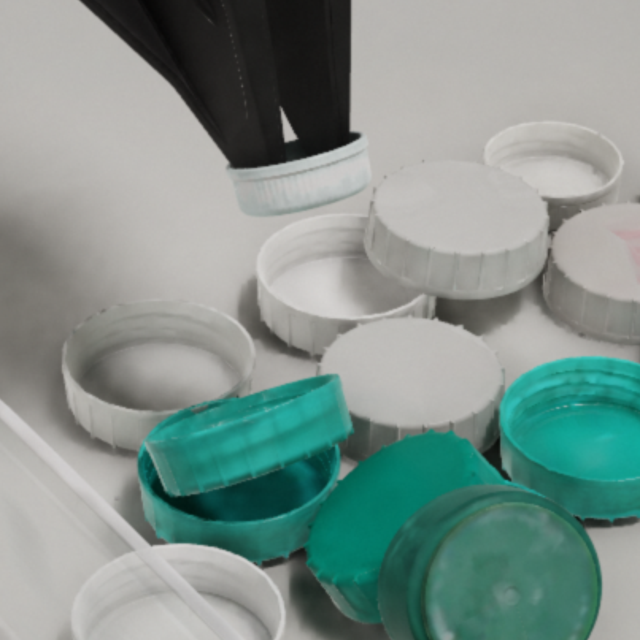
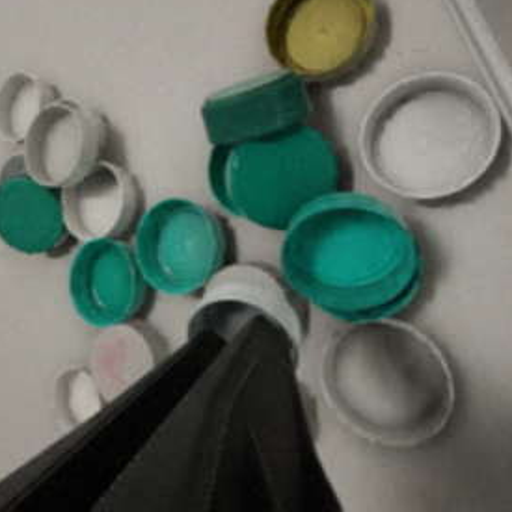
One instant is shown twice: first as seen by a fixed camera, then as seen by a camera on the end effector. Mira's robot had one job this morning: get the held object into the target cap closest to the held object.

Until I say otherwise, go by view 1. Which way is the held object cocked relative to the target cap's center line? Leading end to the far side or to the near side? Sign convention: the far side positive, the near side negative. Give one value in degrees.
8

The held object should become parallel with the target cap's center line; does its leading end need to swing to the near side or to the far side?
Near side

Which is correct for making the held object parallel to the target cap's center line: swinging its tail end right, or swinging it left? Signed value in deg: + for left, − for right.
5

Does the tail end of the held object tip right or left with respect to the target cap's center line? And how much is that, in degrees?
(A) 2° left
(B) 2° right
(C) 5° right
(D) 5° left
C

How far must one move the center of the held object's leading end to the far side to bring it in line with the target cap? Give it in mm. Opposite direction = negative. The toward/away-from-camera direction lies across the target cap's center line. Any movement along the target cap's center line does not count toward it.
5

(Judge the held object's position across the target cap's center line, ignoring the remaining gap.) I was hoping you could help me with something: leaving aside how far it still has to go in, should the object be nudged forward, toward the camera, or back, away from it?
back
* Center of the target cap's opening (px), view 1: (241, 407)
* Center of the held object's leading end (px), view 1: (306, 200)
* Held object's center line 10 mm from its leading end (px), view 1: (295, 150)
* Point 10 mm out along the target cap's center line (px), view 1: (225, 360)
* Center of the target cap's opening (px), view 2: (345, 262)
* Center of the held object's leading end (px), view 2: (249, 321)
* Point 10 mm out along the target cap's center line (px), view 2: (347, 282)
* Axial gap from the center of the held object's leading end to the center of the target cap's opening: 35 mm
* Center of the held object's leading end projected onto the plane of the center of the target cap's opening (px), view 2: (265, 244)
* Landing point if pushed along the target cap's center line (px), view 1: (364, 368)
